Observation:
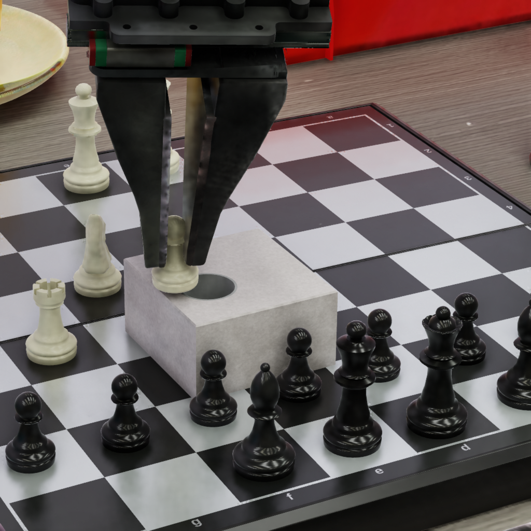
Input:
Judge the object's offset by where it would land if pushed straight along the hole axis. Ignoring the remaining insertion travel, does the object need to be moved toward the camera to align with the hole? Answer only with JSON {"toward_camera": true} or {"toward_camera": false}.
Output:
{"toward_camera": false}
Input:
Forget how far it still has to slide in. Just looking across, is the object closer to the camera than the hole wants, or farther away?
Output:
closer
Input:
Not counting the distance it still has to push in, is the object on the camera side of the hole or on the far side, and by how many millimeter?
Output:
On the camera side, 2.5 mm.
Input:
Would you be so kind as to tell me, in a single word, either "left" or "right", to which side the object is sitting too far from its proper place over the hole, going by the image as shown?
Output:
left
